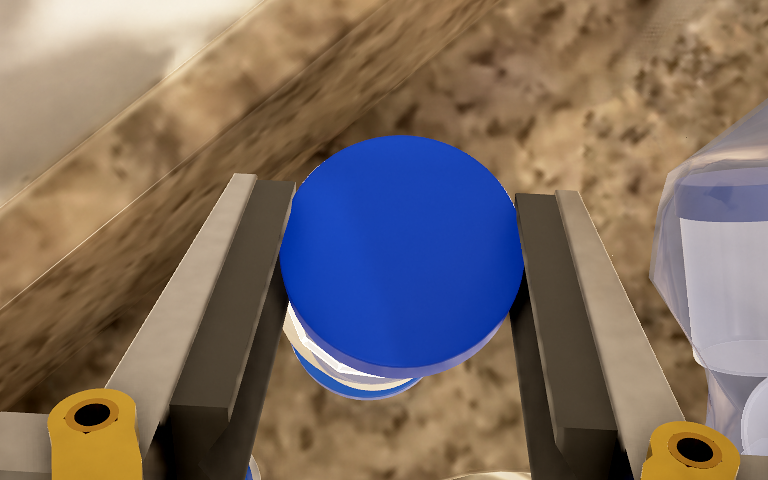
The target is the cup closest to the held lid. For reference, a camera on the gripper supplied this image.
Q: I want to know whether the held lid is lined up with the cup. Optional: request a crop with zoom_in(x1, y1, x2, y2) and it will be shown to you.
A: zoom_in(130, 70, 490, 430)
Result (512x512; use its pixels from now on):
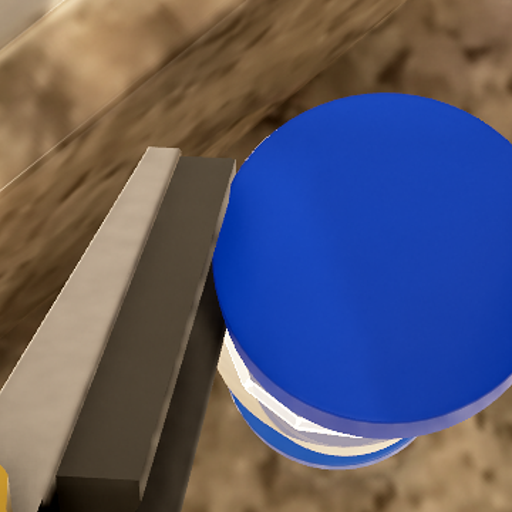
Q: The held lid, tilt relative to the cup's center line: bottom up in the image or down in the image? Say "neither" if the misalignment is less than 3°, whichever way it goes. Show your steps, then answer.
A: Bottom at (385, 273)
10 mm back along its center line: (387, 250)
If it were straight, that would be at (387, 257)
The difference has a component of 7.5 px up in the image
At about 7.53 px/mm, that's 7.5 / 7.53 = 1.0 mm
Its tail end leans asin(1.0 / 10) = 6° that way, so its bottom points down in the image
=> Down
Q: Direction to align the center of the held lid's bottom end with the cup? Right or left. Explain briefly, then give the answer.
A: Bottom at (385, 273), cup at (345, 307)
Gap along the axis ≈ 26.3 mm
Pushed straight on, it lands at (380, 307)
Its miss has a component of 34.7 px right
Scale that way ≈ 6.38 px/mm
Offset = 34.7 / 6.38 = 5.4 mm
=> Left
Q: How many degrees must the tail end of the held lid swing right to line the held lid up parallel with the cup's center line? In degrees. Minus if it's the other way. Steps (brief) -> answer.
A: Bottom at (385, 273)
10 mm back along its center line: (387, 250)
If it were straight, that would be at (387, 257)
The difference has a component of 0.0 px left
At about 7.72 px/mm, that's 0.0 / 7.72 = 0.0 mm
Its tail end leans asin(0.0 / 10) = 0° that way
=> 0
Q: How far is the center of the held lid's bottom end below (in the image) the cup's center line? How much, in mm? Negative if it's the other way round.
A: 0.1
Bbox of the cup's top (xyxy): [219, 188, 468, 433]
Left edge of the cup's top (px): (219, 307)
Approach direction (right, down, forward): [-0.01, 0.23, 0.97]
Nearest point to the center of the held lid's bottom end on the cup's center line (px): (345, 272)
